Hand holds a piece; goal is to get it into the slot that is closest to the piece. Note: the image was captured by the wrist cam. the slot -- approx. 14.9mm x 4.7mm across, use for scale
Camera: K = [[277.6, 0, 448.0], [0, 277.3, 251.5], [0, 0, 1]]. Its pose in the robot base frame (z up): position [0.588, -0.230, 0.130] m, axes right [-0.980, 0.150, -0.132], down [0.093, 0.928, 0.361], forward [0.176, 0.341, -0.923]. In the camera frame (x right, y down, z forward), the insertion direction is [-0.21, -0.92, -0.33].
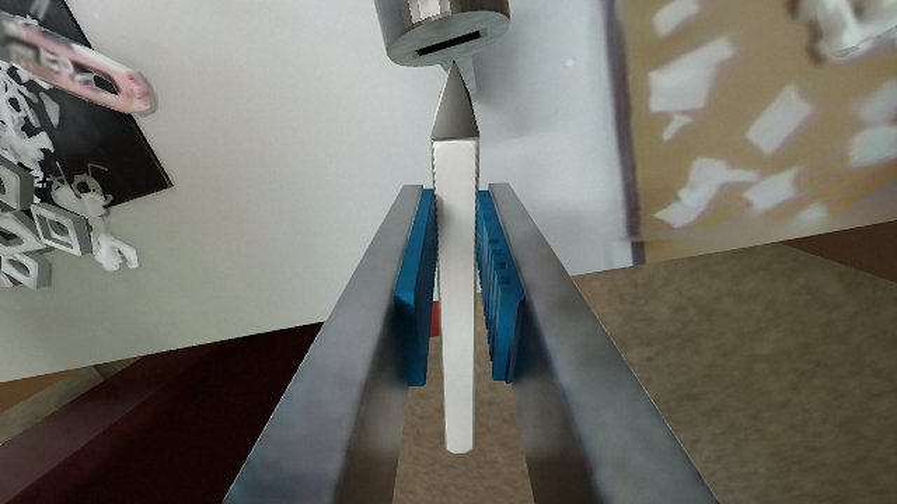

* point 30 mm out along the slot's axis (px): (471, 175)
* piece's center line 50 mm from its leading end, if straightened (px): (488, 254)

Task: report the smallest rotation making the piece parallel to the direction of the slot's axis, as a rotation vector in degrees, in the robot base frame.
[2, 0, 11]

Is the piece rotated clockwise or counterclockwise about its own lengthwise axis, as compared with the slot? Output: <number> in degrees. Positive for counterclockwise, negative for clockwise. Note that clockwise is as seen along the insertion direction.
-7.8
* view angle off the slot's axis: 73.2°

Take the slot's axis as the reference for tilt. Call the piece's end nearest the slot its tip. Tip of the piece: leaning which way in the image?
Right

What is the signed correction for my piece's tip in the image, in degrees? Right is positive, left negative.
-10.7°

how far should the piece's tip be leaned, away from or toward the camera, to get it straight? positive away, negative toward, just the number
+3.2°

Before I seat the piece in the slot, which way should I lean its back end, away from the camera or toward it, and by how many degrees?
Toward the camera, by 3.2 degrees.
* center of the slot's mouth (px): (448, 44)

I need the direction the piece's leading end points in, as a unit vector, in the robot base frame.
[-0.13, -0.99, 0.04]

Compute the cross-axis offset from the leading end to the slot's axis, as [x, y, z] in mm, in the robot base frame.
[0.8, 0.0, 0.0]
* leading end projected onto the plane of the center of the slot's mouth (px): (451, 43)
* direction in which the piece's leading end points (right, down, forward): [-0.03, -0.92, -0.40]
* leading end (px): (453, 58)
